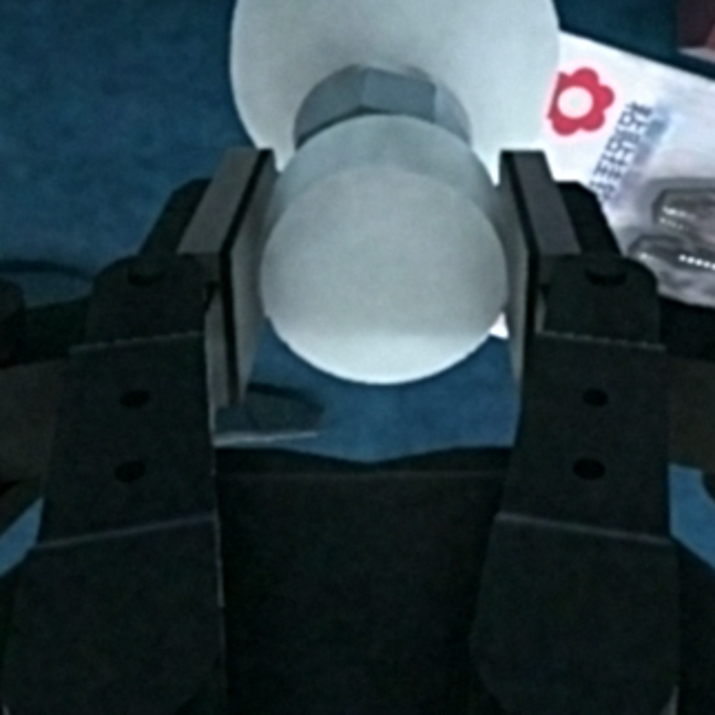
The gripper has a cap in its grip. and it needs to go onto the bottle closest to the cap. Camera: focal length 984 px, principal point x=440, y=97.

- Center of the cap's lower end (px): x=385, y=222
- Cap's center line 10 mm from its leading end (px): x=384, y=255
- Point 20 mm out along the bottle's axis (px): x=364, y=261
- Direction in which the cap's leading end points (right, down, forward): [-0.04, -0.36, 0.93]
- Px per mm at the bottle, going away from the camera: 5.1
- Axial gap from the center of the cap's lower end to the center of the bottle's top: 10.4 mm
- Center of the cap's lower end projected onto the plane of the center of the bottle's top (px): x=390, y=185
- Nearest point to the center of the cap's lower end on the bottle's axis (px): x=370, y=223
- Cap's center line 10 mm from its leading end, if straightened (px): x=380, y=261
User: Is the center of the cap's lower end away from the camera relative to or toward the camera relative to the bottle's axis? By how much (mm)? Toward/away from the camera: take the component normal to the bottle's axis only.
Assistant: Toward, 0.5 mm
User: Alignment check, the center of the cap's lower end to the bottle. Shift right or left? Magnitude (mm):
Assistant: Left, 2.3 mm
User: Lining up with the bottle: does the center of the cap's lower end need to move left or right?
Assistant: Left
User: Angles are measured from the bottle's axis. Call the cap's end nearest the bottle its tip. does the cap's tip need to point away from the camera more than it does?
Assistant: no
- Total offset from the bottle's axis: 2.4 mm
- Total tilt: 8 degrees
